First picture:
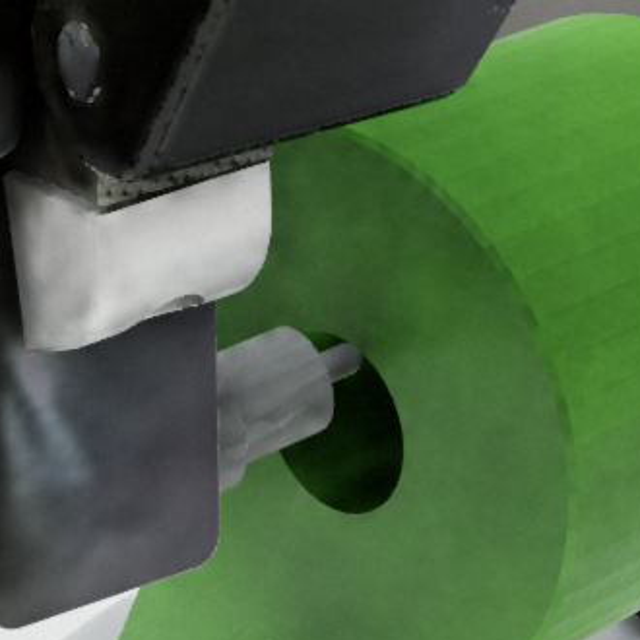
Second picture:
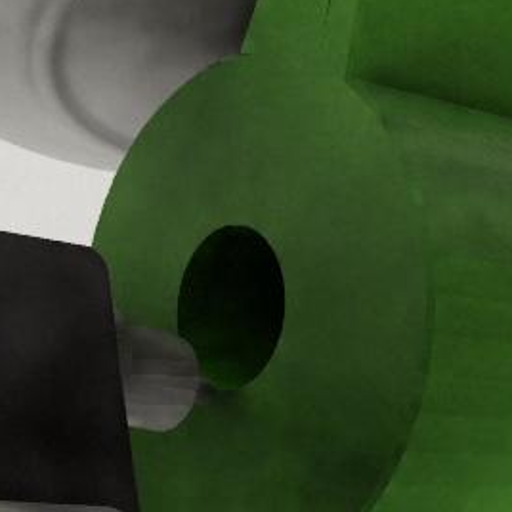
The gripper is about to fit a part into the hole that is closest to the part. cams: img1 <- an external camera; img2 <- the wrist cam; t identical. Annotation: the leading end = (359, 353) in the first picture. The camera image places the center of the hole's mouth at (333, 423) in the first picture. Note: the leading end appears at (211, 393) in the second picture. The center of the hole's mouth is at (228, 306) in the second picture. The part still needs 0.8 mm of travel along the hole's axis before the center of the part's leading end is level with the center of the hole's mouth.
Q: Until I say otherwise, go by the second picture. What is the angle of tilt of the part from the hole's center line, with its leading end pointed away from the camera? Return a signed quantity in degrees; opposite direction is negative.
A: 4.5
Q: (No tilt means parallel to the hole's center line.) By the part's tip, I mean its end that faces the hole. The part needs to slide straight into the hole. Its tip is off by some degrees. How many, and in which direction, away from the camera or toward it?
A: 4.5 degrees, away from the camera.
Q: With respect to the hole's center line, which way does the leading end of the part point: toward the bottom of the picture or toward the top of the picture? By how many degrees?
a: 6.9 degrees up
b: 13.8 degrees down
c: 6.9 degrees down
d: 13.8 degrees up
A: c
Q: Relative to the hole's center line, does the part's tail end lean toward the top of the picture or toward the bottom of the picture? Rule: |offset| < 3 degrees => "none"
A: up
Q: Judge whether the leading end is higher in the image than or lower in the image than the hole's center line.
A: lower
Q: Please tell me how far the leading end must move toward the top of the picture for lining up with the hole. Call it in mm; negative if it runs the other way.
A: 9
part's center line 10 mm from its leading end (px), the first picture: (266, 393)
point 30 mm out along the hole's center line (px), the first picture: (77, 534)
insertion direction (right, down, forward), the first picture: [0.78, -0.35, 0.52]
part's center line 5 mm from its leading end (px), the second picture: (176, 385)
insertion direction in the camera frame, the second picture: [0.80, 0.17, 0.58]
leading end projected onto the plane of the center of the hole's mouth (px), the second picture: (217, 394)
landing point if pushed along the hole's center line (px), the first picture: (365, 351)
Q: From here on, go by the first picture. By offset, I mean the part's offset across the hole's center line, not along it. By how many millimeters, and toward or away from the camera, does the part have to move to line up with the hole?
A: 8 mm away from the camera.
